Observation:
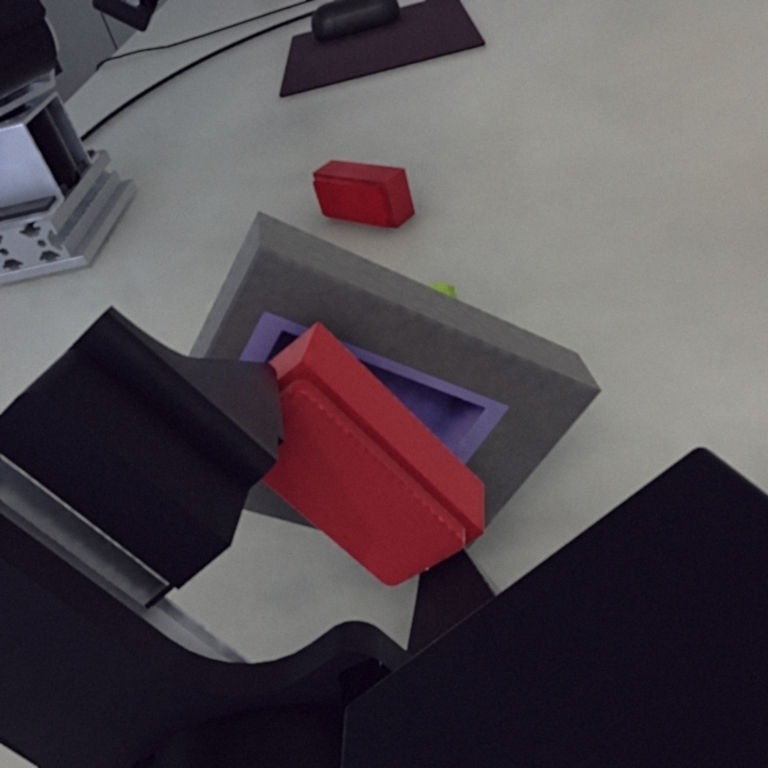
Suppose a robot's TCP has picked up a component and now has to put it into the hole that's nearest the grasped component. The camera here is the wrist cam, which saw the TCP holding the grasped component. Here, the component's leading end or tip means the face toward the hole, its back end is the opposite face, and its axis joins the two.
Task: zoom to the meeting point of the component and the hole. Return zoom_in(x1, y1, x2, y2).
zoom_in(110, 170, 550, 610)
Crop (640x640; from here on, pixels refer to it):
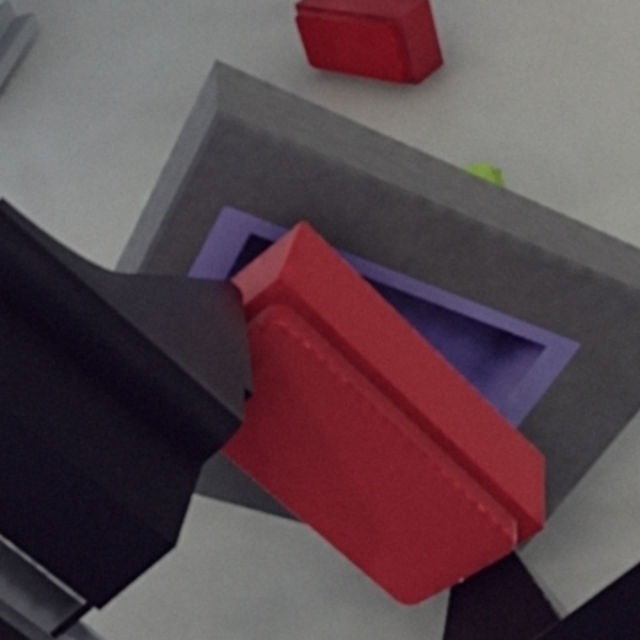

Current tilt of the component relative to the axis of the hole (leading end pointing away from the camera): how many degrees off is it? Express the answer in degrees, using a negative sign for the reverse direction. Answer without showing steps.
7

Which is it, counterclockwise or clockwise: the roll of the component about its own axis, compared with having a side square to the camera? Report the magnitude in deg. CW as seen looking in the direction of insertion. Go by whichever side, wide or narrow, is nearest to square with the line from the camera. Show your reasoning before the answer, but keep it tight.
Across its leading end, its midline runs from (240, 271) to (480, 497)
Square to the camera, that would run from (195, 350) to (536, 430)
So it's rolled about 36° clockwise
Answer: clockwise, 36 degrees

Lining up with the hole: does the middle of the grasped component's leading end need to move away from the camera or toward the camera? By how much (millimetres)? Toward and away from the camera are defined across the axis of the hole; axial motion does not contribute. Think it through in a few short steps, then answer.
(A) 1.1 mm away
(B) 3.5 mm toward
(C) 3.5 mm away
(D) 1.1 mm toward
Leading end at (366, 390), hole at (366, 355)
Gap along the axis ≈ 14.0 mm
Pushed straight in, it lands at (357, 343)
Its miss has a component of 14.1 px toward the camera
Scale that way ≈ 4.05 px/mm
Offset = 14.1 / 4.05 = 3.5 mm
Answer: C

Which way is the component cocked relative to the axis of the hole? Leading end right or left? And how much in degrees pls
right, 14 degrees

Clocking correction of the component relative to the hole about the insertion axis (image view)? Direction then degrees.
CCW 18 deg

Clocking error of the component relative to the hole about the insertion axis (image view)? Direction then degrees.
CW 18 deg

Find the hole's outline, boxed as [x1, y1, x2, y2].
[177, 232, 547, 457]

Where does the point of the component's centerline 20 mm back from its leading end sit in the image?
(349, 460)

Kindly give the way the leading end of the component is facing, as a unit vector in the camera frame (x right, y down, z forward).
[0.11, -0.52, 0.85]

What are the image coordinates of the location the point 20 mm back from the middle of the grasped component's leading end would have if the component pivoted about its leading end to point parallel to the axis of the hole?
(381, 467)
